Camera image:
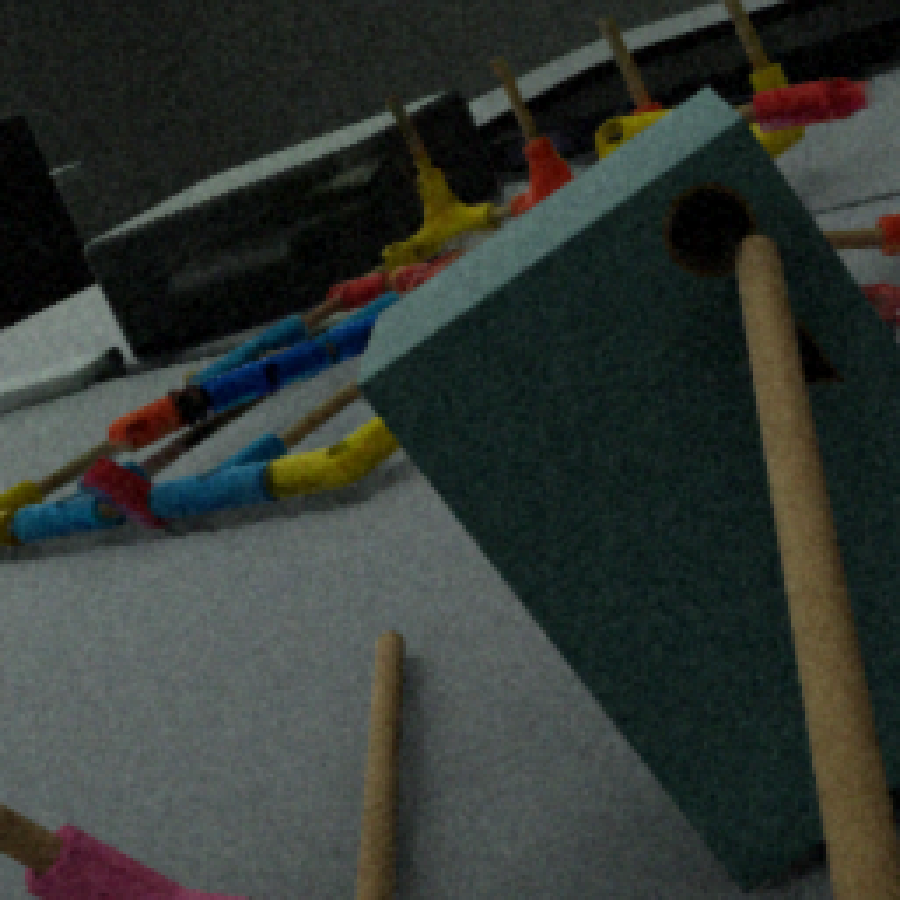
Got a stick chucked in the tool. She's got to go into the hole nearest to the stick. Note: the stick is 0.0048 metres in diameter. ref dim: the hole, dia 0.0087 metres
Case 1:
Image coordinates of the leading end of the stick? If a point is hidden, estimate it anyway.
x=756, y=253

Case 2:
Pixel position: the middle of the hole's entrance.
x=710, y=230

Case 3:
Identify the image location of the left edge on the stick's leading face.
x=734, y=253

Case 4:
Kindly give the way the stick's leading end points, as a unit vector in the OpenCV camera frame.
[-0.12, -0.42, 0.90]

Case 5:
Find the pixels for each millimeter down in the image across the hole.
9.4

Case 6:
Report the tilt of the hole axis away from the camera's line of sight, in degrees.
10 degrees

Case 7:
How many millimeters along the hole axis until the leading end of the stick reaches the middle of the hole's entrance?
Unclear from nearly end-on: probably 0 to 8 mm. A look from the side would help.

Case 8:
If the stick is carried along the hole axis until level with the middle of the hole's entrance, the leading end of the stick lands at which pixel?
x=756, y=252

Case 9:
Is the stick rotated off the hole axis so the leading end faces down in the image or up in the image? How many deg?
up, 16 degrees

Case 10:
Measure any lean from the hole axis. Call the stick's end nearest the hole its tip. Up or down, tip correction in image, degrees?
Down 16°

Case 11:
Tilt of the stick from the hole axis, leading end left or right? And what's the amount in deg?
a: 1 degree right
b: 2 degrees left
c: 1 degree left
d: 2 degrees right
d

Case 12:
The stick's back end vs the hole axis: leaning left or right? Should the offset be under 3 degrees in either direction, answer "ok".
ok

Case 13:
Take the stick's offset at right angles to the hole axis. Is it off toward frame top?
No

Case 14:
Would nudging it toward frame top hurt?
No
